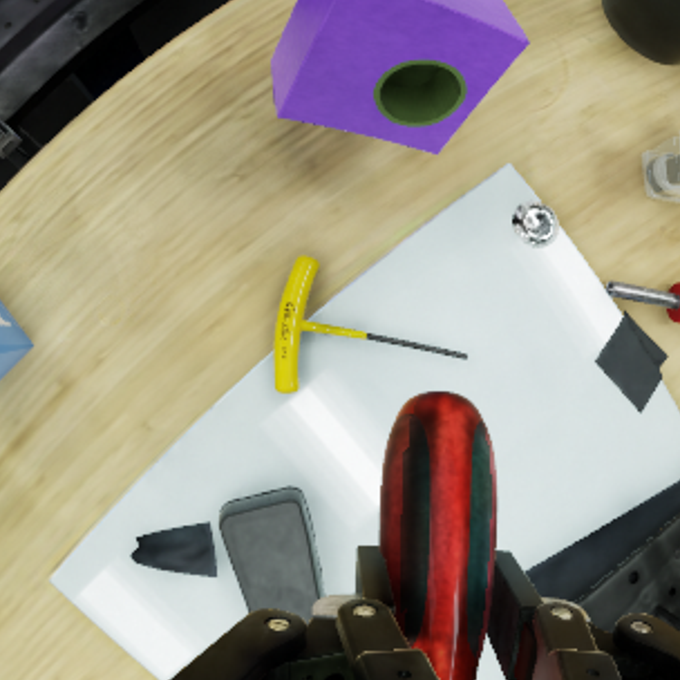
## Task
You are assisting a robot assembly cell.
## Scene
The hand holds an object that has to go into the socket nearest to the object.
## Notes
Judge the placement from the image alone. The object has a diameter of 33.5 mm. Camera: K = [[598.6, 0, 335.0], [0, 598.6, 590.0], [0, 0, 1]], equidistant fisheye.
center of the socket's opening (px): x=420, y=94
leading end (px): x=439, y=397
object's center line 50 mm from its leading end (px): x=437, y=563
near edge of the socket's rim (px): x=411, y=64
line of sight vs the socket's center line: 38°
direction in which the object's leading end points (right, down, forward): [0.05, -0.99, 0.09]
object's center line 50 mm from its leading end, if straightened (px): x=466, y=562
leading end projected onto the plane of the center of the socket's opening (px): x=365, y=80
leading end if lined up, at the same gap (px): x=509, y=404

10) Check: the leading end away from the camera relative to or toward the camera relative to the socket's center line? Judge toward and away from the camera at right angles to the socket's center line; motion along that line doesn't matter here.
toward

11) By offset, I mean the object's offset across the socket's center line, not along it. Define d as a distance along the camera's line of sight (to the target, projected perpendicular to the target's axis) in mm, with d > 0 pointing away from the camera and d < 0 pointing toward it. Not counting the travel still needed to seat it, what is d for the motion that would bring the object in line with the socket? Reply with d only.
15.3

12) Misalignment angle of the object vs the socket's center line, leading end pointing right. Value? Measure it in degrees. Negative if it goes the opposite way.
9

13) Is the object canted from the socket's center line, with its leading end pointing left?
no
